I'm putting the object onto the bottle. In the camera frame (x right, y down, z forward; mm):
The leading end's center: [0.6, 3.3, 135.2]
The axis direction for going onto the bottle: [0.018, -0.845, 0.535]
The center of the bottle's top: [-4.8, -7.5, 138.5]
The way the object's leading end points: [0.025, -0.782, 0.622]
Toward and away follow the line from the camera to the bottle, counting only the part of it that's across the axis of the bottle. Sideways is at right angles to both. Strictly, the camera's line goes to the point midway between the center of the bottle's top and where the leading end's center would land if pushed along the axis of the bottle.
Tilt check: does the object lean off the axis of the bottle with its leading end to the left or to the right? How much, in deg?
Right, 0.6 deg
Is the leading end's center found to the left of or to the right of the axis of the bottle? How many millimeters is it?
Right, 5.6 mm
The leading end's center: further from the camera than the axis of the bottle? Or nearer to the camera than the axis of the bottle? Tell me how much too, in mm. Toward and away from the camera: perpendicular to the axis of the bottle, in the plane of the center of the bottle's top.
Further, 2.9 mm
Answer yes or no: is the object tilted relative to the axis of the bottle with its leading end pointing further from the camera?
Yes
